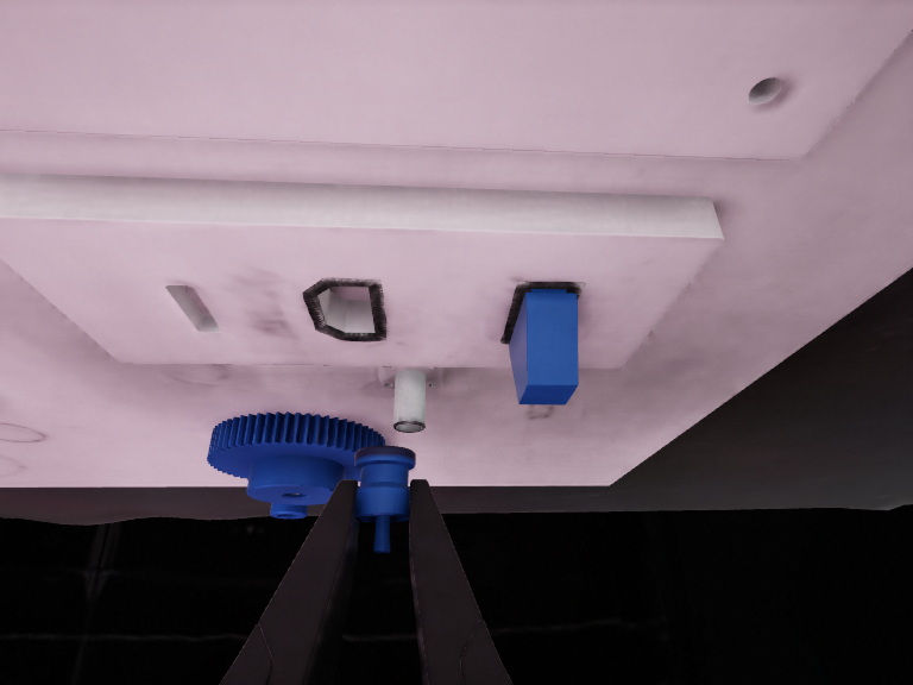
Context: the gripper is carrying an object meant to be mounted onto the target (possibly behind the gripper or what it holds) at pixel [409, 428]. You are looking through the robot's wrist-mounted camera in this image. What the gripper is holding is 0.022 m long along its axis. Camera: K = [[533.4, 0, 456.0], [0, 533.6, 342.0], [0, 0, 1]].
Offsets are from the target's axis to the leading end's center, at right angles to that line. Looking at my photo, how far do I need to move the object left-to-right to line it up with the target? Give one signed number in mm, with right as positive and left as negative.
+6 mm
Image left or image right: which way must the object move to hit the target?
Image right
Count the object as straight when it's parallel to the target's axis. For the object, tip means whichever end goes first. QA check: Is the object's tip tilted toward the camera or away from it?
The tip is tilted 2° toward the camera.
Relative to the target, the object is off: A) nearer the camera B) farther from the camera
A
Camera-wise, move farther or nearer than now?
Farther
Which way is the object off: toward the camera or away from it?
Toward the camera, 9 mm.
